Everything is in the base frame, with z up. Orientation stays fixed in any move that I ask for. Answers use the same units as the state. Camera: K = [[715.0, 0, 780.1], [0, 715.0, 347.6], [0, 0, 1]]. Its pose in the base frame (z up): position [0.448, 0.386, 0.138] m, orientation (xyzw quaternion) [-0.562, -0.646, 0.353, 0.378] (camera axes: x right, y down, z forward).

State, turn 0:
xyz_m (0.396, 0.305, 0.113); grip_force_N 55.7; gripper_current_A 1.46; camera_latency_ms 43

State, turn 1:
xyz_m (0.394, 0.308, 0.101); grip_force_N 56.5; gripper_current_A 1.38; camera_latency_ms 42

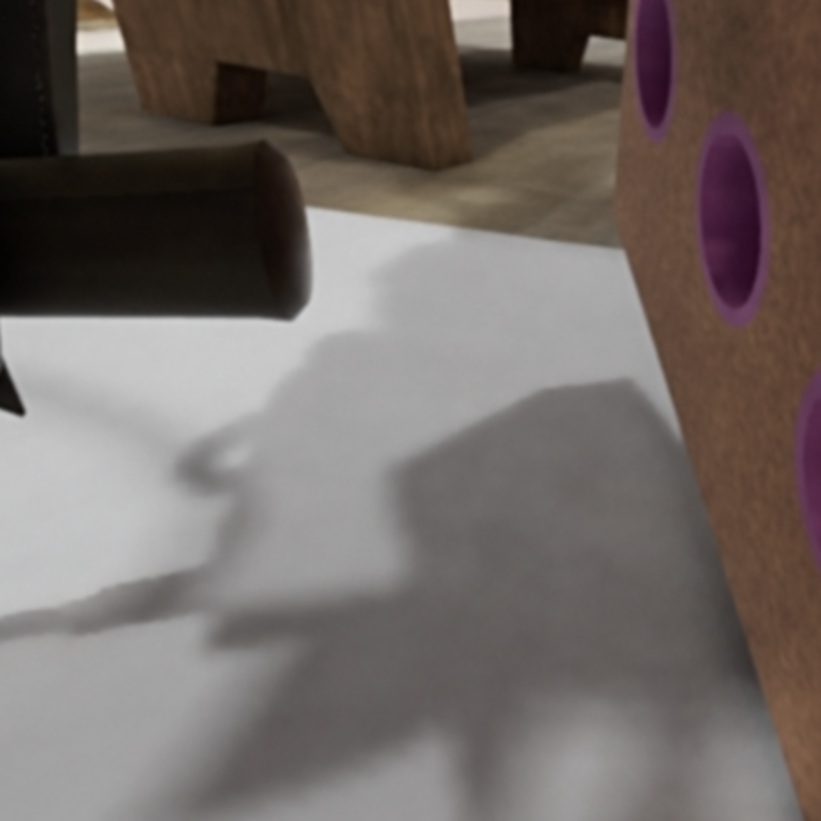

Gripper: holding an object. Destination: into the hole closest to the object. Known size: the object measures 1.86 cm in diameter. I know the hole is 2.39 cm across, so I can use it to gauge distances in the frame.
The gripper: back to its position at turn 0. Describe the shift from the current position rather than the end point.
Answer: (0.002, -0.003, 0.012)
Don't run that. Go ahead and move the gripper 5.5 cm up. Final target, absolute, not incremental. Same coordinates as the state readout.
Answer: (0.394, 0.308, 0.156)
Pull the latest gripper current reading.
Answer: 1.38 A
